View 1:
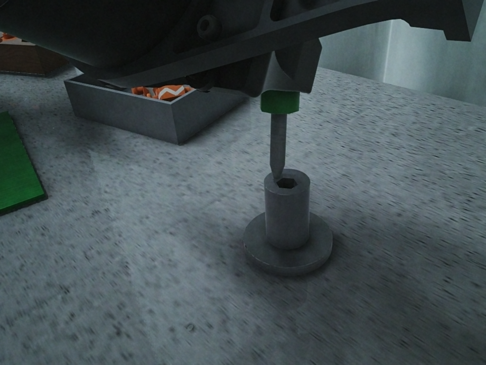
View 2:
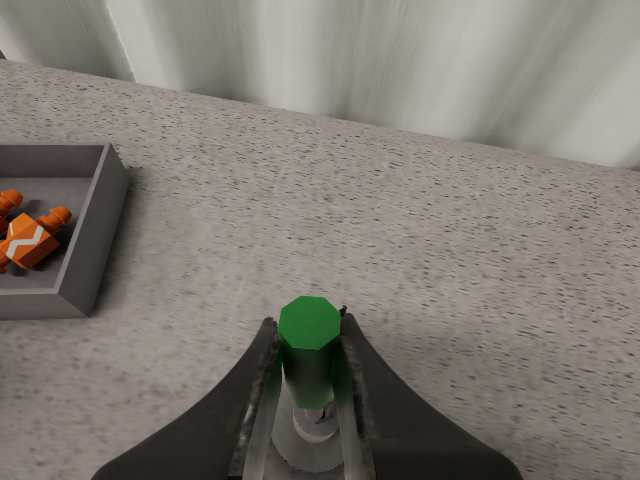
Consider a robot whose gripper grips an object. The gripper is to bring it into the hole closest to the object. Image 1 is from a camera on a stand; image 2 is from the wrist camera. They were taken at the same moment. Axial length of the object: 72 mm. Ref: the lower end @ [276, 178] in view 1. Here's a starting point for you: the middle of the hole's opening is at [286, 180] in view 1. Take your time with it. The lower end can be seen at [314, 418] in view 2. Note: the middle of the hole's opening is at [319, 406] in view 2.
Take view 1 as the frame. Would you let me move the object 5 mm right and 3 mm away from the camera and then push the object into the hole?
No. Swing the object's back end 3 degrees left and 12 degrees towards the camera, pivoting on its lower end. Then make that move, and push it straight in.
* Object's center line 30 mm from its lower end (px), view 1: [279, 114]
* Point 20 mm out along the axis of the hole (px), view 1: [286, 143]
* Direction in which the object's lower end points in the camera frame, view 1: [0.00, 0.92, 0.39]
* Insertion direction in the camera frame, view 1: [0.07, 0.82, 0.57]
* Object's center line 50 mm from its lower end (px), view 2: [311, 360]
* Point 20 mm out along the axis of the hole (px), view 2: [322, 398]
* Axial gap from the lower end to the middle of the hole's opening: 3 mm
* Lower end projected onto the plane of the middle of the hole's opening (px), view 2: [313, 419]
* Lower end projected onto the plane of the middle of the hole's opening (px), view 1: [277, 184]
